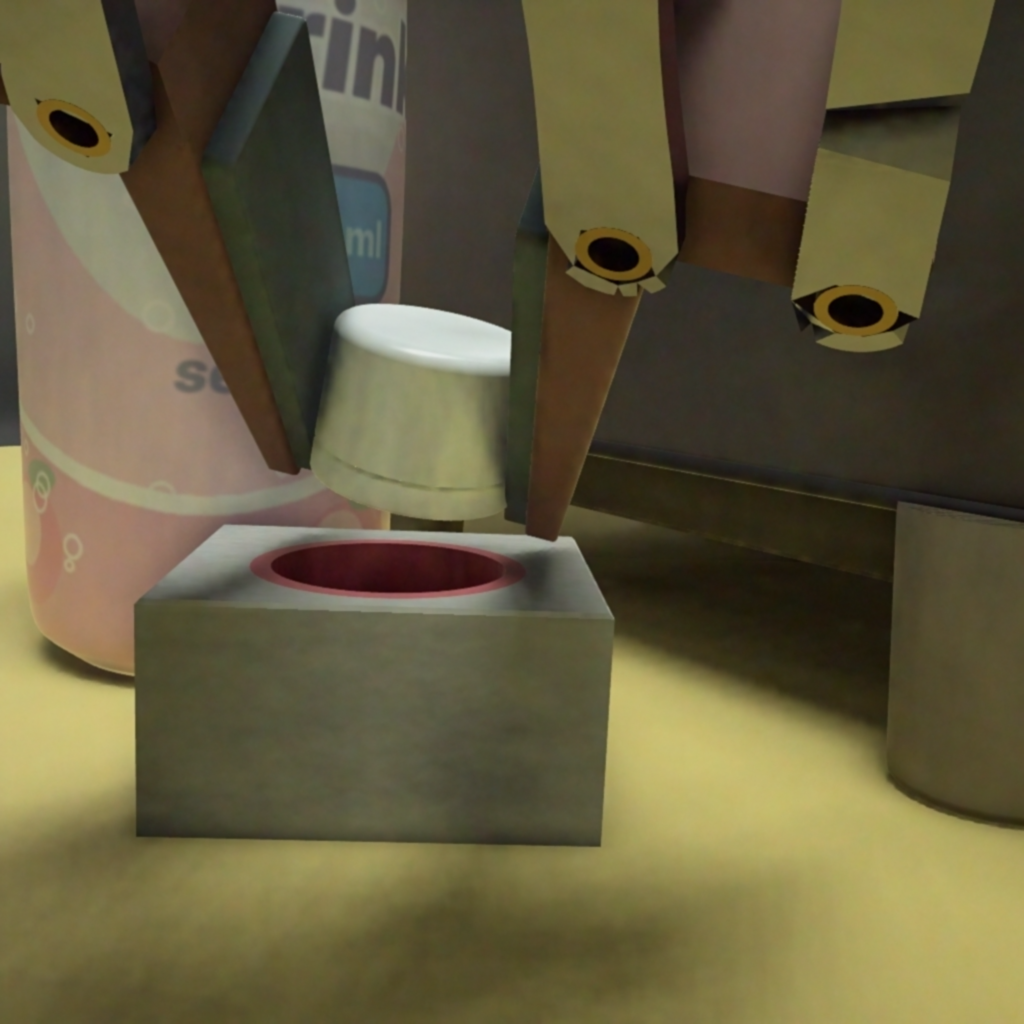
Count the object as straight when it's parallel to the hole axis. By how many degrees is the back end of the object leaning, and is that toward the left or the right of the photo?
8°, toward the right.
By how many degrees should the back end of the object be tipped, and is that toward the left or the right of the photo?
8°, toward the left.
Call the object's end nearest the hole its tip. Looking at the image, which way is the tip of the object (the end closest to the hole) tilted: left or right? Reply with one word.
left
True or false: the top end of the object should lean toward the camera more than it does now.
False
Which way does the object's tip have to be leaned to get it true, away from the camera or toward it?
Toward
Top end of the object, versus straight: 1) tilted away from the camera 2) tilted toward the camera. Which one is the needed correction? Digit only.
1
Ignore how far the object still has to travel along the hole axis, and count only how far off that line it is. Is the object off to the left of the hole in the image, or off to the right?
It's off to the right.
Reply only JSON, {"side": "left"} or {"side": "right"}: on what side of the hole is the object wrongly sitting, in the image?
{"side": "right"}
